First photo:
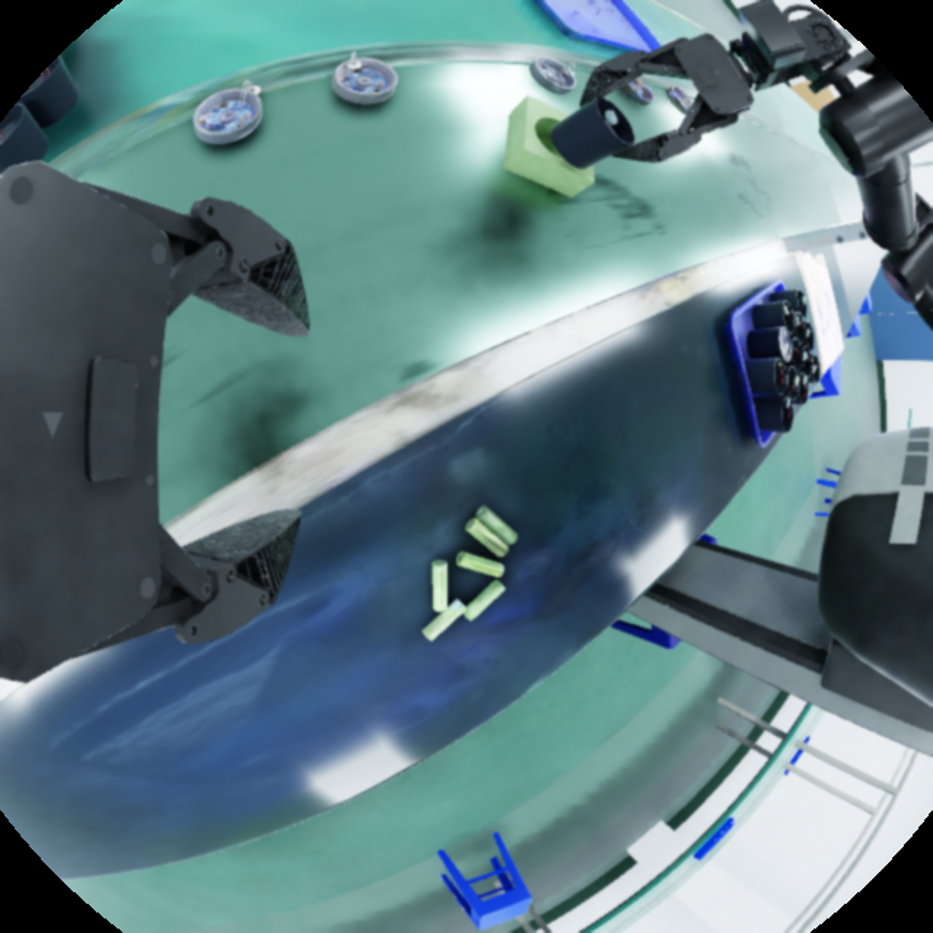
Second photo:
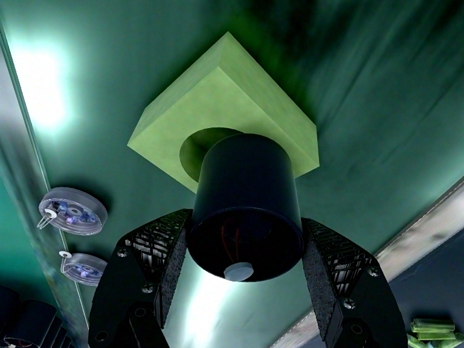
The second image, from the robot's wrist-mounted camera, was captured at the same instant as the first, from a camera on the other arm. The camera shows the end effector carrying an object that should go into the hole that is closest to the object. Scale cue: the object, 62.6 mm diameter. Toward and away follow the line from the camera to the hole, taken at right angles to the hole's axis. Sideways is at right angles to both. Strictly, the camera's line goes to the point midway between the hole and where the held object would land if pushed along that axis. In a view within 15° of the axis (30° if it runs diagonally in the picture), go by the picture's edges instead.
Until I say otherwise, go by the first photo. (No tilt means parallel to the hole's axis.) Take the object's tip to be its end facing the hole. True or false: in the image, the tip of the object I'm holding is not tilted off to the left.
False
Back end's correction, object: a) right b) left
b
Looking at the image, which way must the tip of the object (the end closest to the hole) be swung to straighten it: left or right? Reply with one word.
right
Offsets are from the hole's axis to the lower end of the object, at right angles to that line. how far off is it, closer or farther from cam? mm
closer, 4.4 mm
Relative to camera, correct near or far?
Far
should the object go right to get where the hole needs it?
no
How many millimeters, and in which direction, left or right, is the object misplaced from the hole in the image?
16.5 mm, right
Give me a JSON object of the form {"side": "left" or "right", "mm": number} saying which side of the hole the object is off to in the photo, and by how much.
{"side": "right", "mm": 16.5}
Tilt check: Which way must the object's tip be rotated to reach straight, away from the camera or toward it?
The tip must be rotated 7.4° away from the camera.
